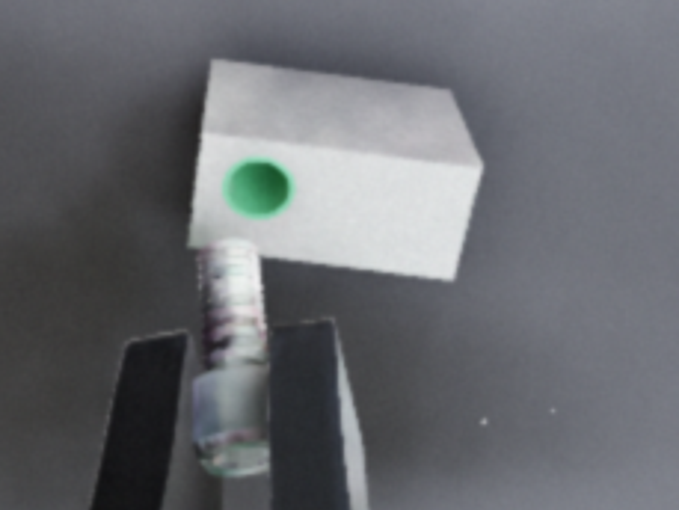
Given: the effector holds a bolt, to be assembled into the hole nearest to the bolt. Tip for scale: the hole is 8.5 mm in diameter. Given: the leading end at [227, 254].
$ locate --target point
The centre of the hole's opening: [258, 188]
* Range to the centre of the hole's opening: 12.3 cm
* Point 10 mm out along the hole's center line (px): [257, 232]
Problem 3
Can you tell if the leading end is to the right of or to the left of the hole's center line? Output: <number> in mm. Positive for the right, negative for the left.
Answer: -3.7
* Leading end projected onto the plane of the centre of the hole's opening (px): [230, 209]
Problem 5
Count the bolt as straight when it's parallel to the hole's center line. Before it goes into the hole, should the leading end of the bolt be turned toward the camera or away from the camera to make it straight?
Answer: away
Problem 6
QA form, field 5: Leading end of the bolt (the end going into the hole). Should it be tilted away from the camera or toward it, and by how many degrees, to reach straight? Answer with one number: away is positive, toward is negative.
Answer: 24.4°
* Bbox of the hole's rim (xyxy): [227, 161, 289, 214]
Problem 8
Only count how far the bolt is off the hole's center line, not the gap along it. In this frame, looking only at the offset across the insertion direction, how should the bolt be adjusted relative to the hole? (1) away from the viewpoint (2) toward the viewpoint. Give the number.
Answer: 2
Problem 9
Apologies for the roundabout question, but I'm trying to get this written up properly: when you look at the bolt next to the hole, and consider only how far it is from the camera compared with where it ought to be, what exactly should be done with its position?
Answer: Move it closer to the camera
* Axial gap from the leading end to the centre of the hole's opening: 9.8 mm
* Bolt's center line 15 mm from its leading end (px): [237, 372]
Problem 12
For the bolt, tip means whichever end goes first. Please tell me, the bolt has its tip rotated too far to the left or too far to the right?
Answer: Too far to the left.
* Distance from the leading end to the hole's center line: 5.2 mm
